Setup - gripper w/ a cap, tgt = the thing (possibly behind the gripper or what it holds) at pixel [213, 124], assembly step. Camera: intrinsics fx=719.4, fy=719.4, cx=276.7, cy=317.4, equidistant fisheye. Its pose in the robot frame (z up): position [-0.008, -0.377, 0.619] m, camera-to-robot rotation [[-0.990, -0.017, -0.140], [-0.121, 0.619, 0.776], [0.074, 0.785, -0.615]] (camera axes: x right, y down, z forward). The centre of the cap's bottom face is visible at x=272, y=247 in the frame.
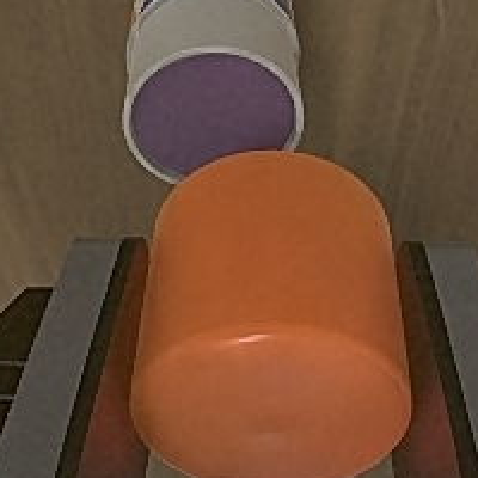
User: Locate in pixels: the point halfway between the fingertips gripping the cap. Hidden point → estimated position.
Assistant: x=271, y=348
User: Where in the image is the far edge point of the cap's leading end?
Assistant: x=273, y=326
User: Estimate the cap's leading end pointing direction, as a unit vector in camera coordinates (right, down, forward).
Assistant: [0.00, -0.74, 0.68]
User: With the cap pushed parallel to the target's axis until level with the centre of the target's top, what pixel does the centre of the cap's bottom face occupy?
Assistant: x=260, y=127
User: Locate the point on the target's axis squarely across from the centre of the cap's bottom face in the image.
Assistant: x=215, y=245
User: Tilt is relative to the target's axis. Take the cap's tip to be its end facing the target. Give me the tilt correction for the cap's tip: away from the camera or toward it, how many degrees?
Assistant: Toward the camera, 5°
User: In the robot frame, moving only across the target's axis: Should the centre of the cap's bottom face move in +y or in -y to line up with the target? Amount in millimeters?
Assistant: 0.1 mm -y
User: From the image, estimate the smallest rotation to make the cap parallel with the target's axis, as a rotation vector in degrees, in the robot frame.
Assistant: [-4, -5, 0]
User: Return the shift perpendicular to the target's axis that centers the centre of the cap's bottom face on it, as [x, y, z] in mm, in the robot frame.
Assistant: [6.5, -0.1, 0.0]
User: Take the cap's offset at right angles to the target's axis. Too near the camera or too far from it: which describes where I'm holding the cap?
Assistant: Too far from it.
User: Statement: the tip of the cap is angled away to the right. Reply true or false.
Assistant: true
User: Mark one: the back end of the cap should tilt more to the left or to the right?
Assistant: right
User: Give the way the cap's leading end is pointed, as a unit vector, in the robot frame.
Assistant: [-0.08, 0.07, -0.99]
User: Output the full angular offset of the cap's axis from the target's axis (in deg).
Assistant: 6
